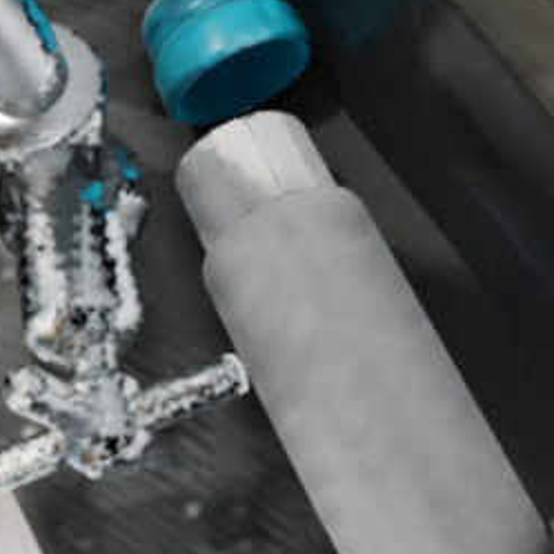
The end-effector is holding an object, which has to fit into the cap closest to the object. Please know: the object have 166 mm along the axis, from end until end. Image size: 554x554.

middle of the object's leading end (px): [239, 157]
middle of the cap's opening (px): [243, 81]
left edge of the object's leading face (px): [177, 190]
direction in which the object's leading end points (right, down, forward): [-0.47, -0.85, 0.25]
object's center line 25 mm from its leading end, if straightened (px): [286, 247]
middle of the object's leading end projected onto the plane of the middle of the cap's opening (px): [210, 99]
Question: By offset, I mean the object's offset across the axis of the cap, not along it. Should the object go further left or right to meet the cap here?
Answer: right
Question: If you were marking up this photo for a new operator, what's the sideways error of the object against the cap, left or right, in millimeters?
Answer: Left, 9 mm
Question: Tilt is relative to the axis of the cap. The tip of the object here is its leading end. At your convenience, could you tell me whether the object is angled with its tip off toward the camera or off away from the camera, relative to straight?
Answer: Away
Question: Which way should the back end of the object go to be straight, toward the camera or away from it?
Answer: Away from the camera, by 12°.
